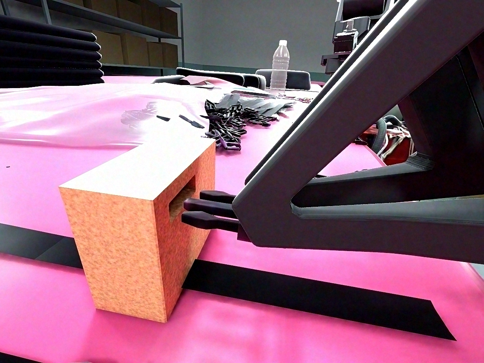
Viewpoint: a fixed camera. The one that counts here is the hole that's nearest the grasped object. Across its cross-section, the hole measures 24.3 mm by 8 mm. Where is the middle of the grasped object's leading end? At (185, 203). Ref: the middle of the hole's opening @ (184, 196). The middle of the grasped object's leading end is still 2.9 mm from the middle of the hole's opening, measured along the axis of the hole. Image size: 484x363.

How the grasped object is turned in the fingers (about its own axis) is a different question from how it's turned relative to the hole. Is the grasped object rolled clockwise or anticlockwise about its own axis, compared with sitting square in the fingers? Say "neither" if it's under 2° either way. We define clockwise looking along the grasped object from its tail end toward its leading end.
anticlockwise
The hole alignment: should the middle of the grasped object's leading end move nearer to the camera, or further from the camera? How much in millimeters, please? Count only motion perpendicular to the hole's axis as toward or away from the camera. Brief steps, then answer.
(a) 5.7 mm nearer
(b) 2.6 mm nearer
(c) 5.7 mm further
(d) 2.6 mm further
Leading end at (185, 203), hole at (184, 196)
Gap along the axis ≈ 2.9 mm
Pushed straight in, it lands at (177, 202)
Its miss has a component of 5.9 px nearer to the camera
Scale that way ≈ 1.04 px/mm
Offset = 5.9 / 1.04 = 5.7 mm
Answer: c
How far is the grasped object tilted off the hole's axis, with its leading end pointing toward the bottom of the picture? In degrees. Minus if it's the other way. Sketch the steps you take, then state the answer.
Leading end at (185, 203)
10 mm back along its center line: (213, 208)
If it were straight, that would be at (213, 207)
The difference has a component of 0.5 px toward the bottom of the picture
At about 3.01 px/mm, that's 0.5 / 3.01 = 0.2 mm
Its tail end leans asin(0.2 / 10) = 1° that way, so its leading end points toward the top of the picture
Answer: -1
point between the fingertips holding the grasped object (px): (248, 208)
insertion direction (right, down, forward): [-0.98, -0.13, 0.12]
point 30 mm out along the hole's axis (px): (265, 208)
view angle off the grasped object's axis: 70°
